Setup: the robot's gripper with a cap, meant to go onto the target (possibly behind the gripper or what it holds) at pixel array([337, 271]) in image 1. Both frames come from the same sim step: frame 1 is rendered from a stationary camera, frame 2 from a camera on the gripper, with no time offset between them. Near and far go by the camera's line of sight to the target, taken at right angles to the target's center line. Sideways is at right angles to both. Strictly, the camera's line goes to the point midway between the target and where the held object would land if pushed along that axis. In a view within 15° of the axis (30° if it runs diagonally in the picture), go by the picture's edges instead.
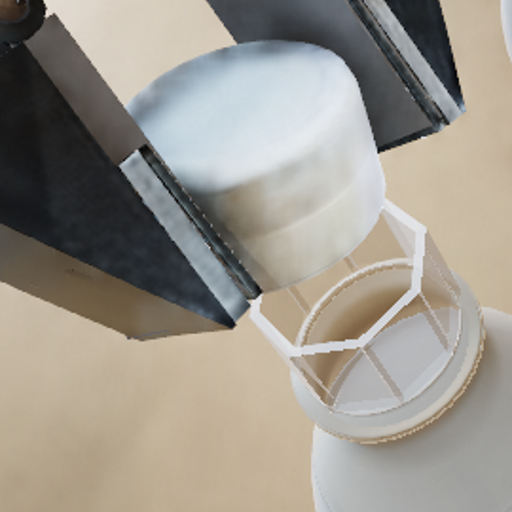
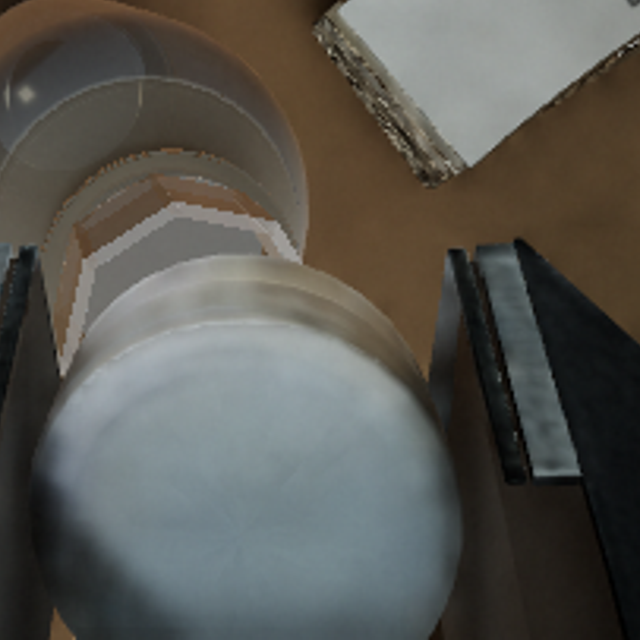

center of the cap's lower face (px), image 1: [266, 213]
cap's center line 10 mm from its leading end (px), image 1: [245, 152]
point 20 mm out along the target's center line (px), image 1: [274, 178]
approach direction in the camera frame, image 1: [0.37, 0.70, 0.61]
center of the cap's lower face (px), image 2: [243, 432]
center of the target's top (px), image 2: [196, 334]
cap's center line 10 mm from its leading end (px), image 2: [241, 484]
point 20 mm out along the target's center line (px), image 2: [242, 417]
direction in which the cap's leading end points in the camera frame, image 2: [0.13, -0.14, 0.98]
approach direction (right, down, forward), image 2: [-0.11, -0.15, 0.98]
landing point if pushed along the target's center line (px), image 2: [213, 376]
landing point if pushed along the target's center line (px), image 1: [307, 271]
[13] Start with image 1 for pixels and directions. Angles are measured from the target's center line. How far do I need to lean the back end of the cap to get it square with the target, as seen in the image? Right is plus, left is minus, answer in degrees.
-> -13°
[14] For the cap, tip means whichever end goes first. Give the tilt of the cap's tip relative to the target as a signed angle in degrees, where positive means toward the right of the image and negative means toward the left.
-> -13°
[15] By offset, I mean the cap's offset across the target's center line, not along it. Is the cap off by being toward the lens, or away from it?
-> Away from the lens, 3.4 mm.
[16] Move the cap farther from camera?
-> No
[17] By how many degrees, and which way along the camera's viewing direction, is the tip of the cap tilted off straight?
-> 5° toward the camera
